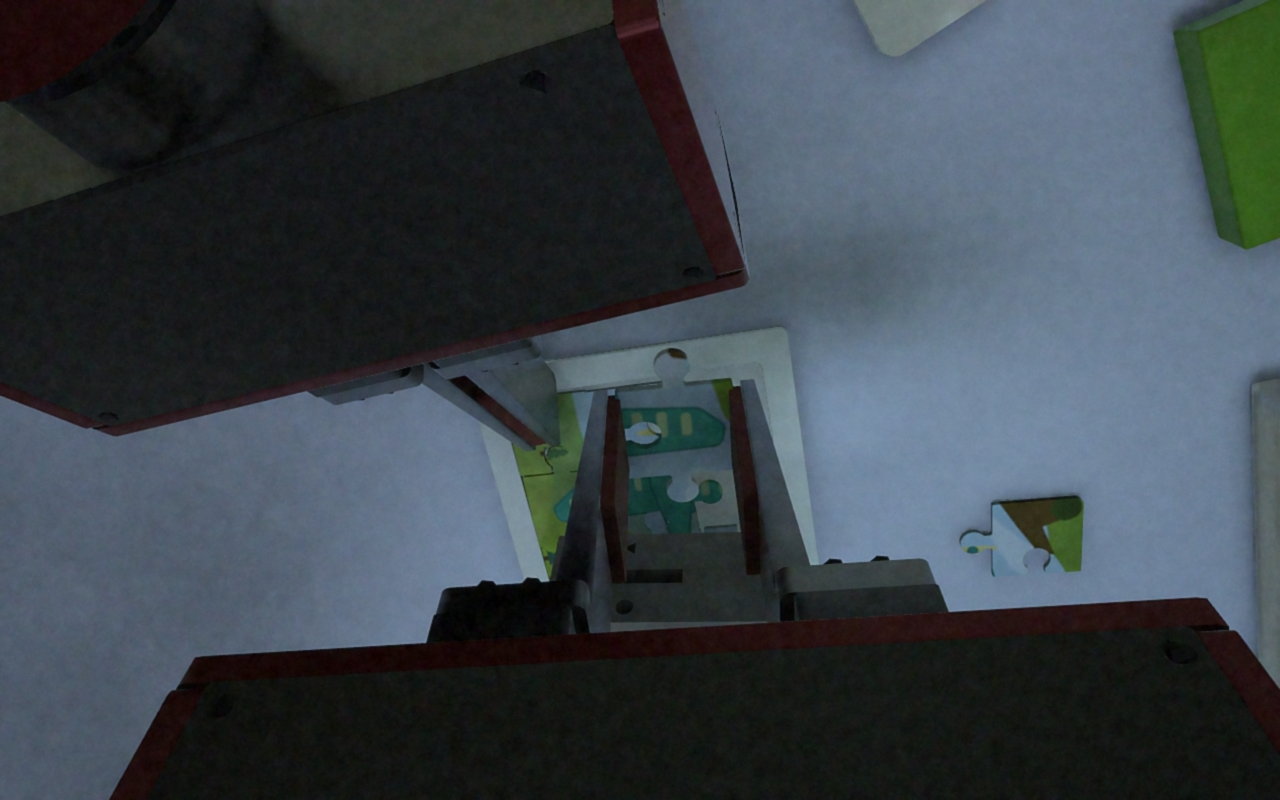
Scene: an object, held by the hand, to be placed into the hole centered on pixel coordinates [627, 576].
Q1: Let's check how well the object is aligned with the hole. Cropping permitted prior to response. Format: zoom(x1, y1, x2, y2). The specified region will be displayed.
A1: zoom(520, 250, 980, 710)
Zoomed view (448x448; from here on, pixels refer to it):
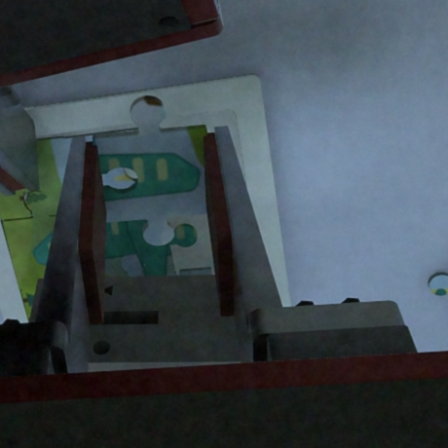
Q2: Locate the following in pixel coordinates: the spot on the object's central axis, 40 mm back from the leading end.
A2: [148, 127]
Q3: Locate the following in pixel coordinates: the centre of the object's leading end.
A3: [159, 243]
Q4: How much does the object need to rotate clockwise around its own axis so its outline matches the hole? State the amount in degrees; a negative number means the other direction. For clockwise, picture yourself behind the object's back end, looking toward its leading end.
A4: 6
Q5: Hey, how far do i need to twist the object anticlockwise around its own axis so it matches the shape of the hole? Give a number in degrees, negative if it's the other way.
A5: -6
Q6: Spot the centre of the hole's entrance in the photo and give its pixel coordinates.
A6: [104, 318]
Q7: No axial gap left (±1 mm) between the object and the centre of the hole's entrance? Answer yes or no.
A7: No
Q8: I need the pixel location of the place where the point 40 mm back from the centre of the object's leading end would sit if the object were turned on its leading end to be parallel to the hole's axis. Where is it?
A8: [145, 127]
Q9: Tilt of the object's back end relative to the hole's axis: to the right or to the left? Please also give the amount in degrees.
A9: Right, 1°
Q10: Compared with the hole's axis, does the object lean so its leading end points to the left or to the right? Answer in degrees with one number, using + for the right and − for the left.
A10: -1
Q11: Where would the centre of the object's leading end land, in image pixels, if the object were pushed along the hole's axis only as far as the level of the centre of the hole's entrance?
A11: [167, 306]
